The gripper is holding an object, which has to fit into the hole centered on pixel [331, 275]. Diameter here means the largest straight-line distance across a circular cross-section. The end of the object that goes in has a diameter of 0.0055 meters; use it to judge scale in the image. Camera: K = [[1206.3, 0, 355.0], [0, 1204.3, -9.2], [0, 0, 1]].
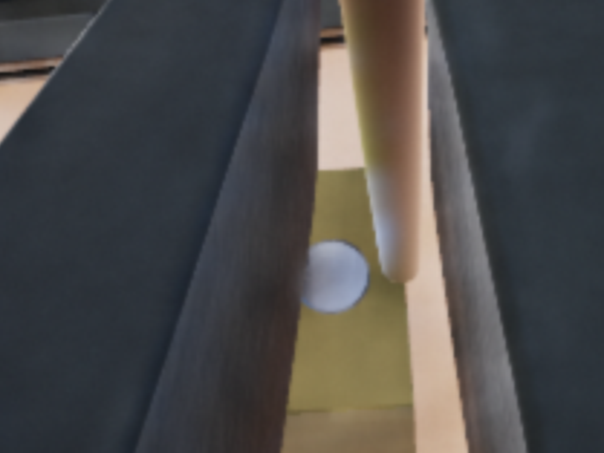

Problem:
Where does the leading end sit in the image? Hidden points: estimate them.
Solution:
(401, 266)

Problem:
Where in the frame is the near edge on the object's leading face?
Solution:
(403, 286)

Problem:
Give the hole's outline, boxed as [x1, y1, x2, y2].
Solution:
[296, 242, 366, 310]

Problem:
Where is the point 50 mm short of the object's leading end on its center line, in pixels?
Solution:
(390, 120)

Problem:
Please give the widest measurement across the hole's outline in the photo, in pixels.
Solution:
71 px

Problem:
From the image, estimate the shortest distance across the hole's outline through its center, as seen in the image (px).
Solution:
68 px

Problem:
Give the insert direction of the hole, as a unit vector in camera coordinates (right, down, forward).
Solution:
[0.05, 0.52, 0.85]

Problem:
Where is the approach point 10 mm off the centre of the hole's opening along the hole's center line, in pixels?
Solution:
(326, 248)

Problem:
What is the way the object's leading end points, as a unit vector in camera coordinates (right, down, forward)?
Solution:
[0.05, 0.46, 0.89]

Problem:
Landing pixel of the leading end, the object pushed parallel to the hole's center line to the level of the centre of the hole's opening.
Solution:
(401, 271)

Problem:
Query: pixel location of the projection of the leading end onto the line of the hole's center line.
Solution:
(330, 270)

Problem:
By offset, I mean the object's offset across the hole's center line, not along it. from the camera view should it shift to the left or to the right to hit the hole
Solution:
to the left

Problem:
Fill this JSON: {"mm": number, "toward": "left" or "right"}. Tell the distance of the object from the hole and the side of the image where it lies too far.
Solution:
{"mm": 8.7, "toward": "right"}

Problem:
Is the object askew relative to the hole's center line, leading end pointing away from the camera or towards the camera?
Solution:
Away

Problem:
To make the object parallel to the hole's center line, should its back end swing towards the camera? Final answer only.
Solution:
No
